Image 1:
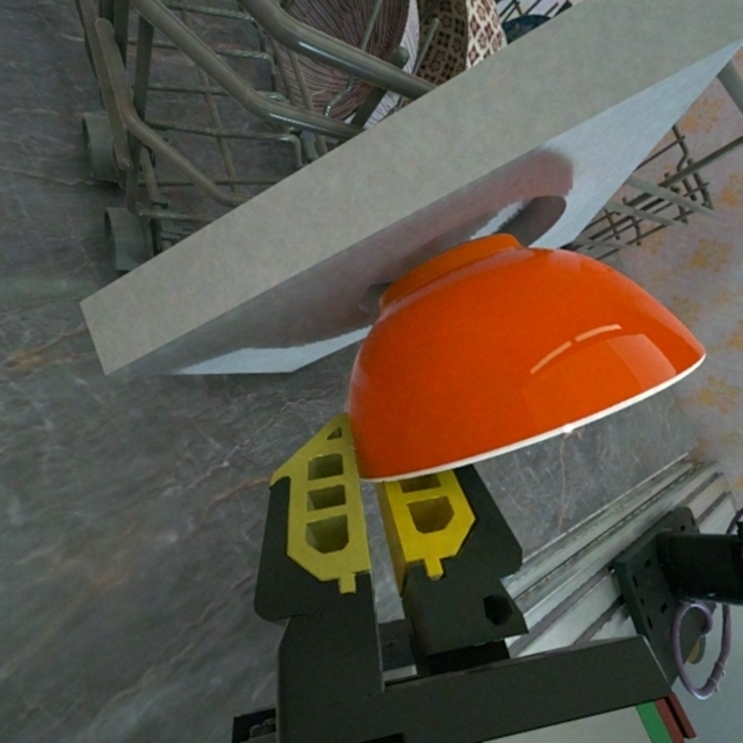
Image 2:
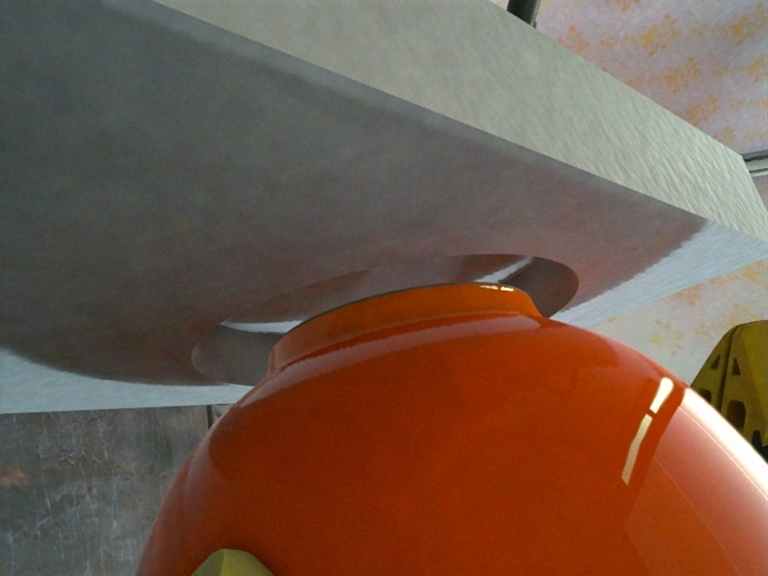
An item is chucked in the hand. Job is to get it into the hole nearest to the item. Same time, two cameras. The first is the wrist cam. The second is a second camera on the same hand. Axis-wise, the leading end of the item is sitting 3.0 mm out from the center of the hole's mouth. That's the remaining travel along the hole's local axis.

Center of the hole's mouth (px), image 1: (456, 265)
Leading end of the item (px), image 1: (443, 273)
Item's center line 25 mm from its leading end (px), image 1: (470, 333)
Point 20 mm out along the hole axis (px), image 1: (477, 310)
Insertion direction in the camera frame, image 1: [-0.38, -0.92, 0.08]
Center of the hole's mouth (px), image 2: (389, 335)
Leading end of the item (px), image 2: (401, 332)
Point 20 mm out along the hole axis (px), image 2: (407, 424)
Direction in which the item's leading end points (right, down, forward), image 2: [-0.20, -0.92, 0.35]
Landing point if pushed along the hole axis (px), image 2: (398, 318)
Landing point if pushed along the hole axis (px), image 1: (440, 266)
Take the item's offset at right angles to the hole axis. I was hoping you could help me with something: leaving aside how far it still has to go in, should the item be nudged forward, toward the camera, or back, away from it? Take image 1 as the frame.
back
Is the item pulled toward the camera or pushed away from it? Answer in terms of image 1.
pulled
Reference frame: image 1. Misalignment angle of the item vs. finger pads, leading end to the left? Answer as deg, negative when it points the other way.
12
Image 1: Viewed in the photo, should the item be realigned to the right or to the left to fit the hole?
Right
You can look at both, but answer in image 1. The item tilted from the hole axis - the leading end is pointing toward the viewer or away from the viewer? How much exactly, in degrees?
1 deg away
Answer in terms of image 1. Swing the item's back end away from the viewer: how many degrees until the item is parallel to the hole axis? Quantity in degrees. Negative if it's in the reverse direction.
1
